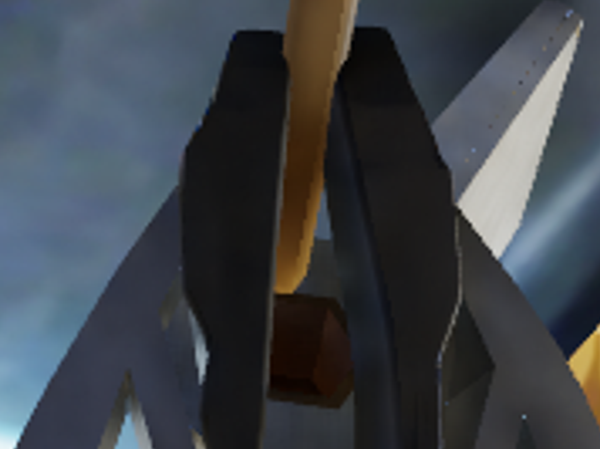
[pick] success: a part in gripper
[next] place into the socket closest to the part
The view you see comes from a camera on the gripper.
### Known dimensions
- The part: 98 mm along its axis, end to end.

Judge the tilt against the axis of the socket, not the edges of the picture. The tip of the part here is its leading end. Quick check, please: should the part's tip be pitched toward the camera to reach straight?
Yes
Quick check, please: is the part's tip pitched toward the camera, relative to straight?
No
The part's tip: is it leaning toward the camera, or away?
away
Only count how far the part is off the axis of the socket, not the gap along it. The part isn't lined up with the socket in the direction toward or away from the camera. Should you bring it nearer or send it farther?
Nearer
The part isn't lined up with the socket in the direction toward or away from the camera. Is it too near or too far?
Too far
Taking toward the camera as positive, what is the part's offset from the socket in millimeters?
-5.3 mm
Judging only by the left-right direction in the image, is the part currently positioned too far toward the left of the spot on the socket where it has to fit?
Yes
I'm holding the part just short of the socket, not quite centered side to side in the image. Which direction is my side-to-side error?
Leftward.
